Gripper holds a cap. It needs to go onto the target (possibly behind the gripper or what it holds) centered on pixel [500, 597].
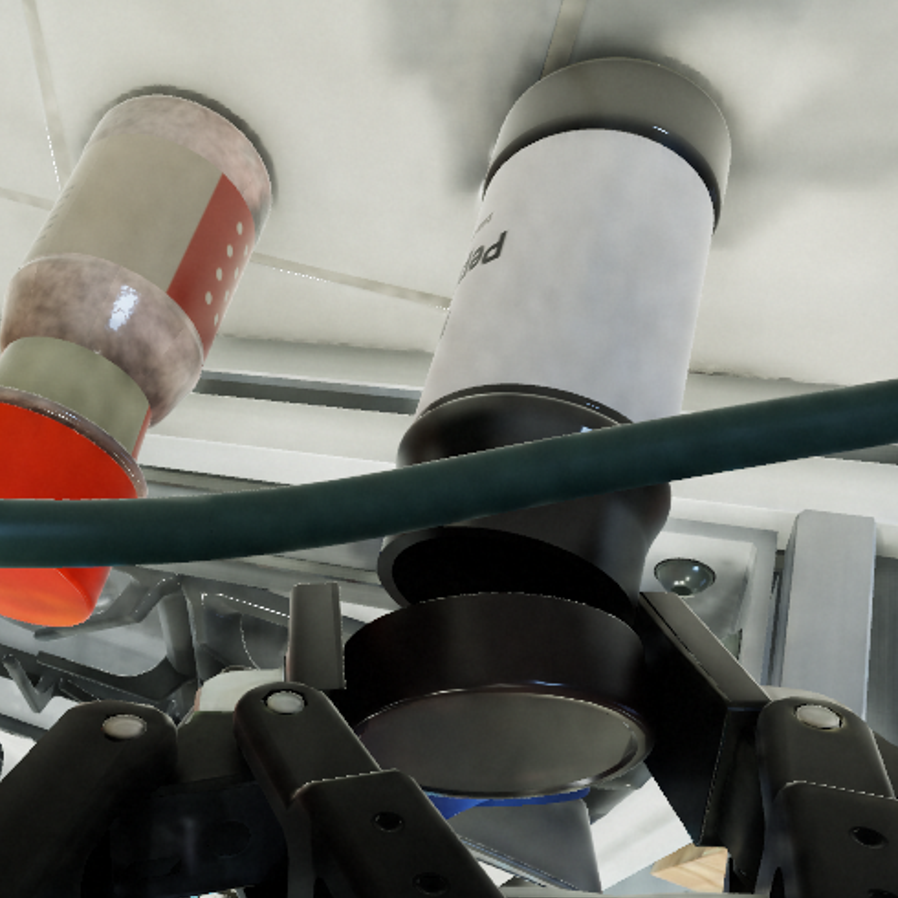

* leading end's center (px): (487, 663)
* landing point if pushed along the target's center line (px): (502, 597)
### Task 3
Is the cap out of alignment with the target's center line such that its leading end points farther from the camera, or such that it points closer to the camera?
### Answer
farther
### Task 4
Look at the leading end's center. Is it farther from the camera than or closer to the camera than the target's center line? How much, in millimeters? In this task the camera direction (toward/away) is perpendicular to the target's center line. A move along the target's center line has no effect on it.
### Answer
0.4 mm closer
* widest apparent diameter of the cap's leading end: 305 px
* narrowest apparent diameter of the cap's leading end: 129 px
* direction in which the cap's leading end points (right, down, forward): [0.06, -0.85, 0.53]
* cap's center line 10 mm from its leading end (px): (491, 726)
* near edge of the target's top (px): (515, 533)
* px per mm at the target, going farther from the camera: 2.9
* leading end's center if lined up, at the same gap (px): (484, 664)
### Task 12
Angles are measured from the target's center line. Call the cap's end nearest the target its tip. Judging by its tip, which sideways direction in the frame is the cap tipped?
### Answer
Left
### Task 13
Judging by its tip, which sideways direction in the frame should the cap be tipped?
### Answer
Right
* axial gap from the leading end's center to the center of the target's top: 11.6 mm
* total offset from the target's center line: 0.5 mm
